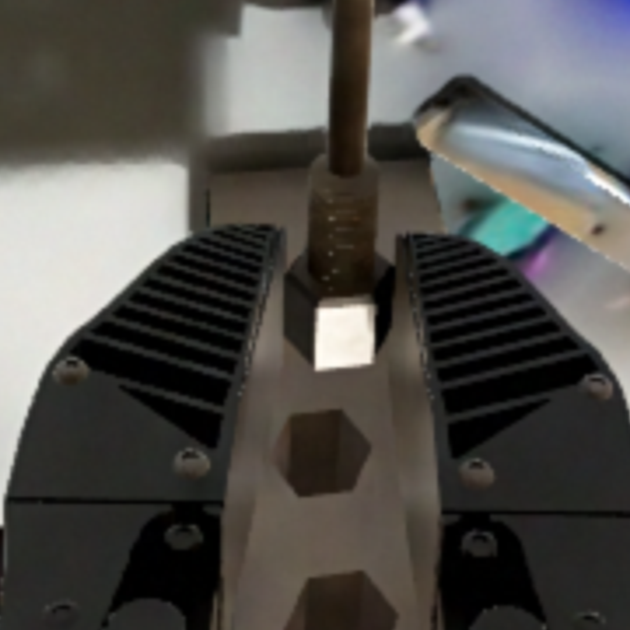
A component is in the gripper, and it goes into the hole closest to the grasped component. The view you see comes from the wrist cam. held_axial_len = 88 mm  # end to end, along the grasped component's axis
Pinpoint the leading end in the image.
(337, 335)

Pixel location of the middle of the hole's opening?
(320, 452)

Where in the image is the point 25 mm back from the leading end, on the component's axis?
(343, 200)

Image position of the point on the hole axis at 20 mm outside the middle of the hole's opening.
(324, 376)

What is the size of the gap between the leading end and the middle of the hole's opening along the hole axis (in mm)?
34.6

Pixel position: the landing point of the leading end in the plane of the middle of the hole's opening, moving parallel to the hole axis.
(329, 470)

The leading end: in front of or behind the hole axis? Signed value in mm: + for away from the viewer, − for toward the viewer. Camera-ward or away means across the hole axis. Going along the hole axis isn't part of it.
-3.3

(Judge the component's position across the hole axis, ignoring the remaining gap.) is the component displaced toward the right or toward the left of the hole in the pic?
toward the right

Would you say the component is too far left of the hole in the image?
No

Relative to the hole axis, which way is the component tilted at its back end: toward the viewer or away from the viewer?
away

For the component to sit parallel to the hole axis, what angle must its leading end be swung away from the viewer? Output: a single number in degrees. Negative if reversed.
9
